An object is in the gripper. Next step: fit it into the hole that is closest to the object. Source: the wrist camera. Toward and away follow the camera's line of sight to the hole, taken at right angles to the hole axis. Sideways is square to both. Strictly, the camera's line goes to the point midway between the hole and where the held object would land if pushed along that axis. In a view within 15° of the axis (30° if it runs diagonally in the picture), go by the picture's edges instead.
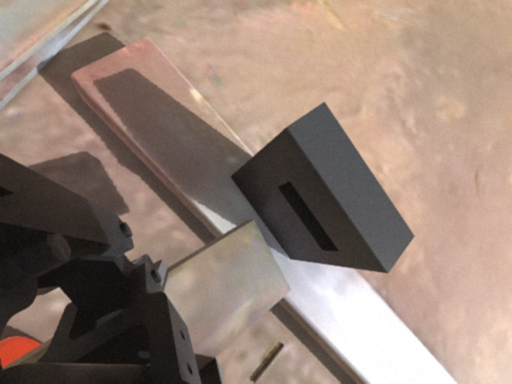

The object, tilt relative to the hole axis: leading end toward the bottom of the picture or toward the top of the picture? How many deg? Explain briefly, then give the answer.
Leading end at (268, 254)
50 mm back along its center line: (198, 306)
If it were straight, that would be at (204, 315)
The difference has a component of 10.0 px toward the top of the picture
At about 1.91 px/mm, that's 10.0 / 1.91 = 5.2 mm
Its back end leans asin(5.2 / 50) = 6° that way, so its leading end points toward the bottom of the picture
So: down, 6 degrees
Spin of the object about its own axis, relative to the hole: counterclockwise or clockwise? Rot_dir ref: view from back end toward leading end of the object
clockwise
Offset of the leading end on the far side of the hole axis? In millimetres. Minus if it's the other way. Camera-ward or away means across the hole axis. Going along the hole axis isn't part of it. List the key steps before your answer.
Leading end at (268, 254), hole at (307, 217)
Gap along the axis ≈ 34.7 mm
Pushed straight in, it lands at (303, 221)
Its miss has a component of 4.7 px to the far side
Scale that way ≈ 0.71 px/mm
Offset = 4.7 / 0.71 = 6.6 mm
So: +6.6
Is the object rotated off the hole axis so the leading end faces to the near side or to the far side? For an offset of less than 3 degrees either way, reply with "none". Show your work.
If it were straight, the object would be seen about 73° from end-on
It's seen about 67° from end-on
Its back end leans 73 - 67 = 6° to the near side, so its leading end points to the far side
So: far side
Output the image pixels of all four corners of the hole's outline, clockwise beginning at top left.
(277, 186), (289, 181), (339, 251), (322, 250)
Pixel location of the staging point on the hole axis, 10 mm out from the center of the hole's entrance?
(297, 227)
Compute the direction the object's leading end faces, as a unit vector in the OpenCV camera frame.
[0.77, -0.43, 0.47]
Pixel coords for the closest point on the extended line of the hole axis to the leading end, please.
(270, 252)
